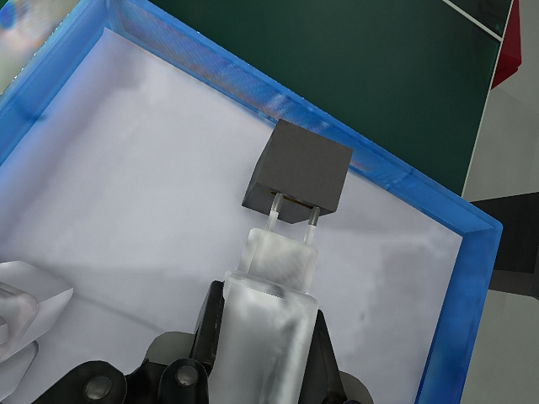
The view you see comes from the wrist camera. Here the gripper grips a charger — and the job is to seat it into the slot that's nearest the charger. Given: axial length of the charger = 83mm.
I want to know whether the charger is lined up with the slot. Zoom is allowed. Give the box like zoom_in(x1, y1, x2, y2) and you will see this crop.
zoom_in(130, 120, 410, 400)
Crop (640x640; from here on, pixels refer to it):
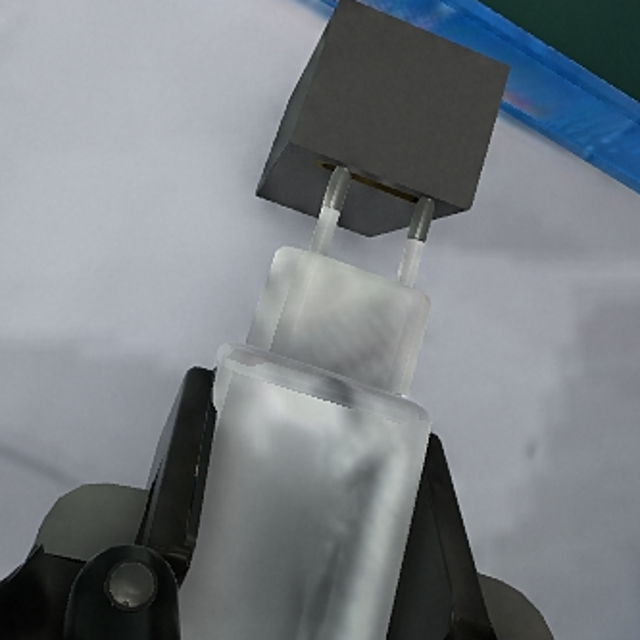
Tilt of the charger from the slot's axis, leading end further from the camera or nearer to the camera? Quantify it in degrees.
1 degree further
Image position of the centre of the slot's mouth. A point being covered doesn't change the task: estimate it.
(373, 183)
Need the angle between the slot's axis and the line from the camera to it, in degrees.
76
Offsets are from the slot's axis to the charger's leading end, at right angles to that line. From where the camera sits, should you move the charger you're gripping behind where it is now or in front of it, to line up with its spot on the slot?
Behind
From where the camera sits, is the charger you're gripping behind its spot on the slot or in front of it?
In front
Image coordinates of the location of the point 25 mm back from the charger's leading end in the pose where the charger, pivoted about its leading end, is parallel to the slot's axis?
(348, 301)
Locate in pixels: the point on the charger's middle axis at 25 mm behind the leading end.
(350, 302)
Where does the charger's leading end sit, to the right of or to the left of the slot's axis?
right
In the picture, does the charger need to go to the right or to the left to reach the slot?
It needs to go to the left.
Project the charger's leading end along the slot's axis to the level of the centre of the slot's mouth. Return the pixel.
(387, 180)
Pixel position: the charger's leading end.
(386, 182)
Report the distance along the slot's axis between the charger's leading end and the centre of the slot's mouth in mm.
1 mm
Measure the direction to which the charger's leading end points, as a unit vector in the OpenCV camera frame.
[0.30, -0.93, 0.23]
